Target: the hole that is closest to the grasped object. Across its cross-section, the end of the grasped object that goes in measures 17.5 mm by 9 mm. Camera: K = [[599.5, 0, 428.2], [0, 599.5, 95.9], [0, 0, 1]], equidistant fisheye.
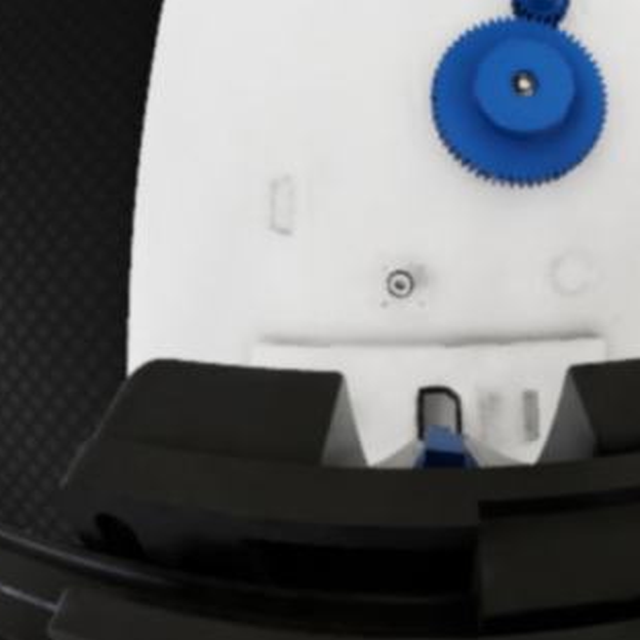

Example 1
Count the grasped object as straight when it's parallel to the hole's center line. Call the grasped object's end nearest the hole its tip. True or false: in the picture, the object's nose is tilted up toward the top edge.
True
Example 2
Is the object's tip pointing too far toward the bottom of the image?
No
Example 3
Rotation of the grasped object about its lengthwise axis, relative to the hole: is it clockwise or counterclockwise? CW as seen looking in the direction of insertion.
clockwise
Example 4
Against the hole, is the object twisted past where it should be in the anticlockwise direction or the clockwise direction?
clockwise
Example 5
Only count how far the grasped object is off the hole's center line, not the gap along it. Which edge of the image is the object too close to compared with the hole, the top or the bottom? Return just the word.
bottom
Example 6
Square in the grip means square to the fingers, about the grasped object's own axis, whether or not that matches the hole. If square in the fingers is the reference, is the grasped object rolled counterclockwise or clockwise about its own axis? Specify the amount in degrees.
8.0 degrees clockwise
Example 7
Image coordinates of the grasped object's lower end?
(441, 453)
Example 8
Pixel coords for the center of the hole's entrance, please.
(440, 421)
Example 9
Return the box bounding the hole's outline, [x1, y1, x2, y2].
[423, 393, 456, 448]
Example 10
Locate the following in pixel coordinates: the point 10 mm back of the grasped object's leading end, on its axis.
(442, 465)
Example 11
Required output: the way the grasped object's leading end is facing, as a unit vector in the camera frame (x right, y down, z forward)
[0.01, 0.22, 0.98]
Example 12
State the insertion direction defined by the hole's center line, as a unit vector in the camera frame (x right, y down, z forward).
[0.02, 0.35, 0.94]
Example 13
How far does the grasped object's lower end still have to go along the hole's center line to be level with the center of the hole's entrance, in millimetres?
Hard to tell when looking along the axis: probably 0 to 20 mm. A look from the side would settle it.
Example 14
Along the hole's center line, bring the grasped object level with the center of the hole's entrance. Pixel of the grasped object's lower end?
(441, 441)
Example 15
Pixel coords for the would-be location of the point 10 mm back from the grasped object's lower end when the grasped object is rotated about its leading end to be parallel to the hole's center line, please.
(441, 461)
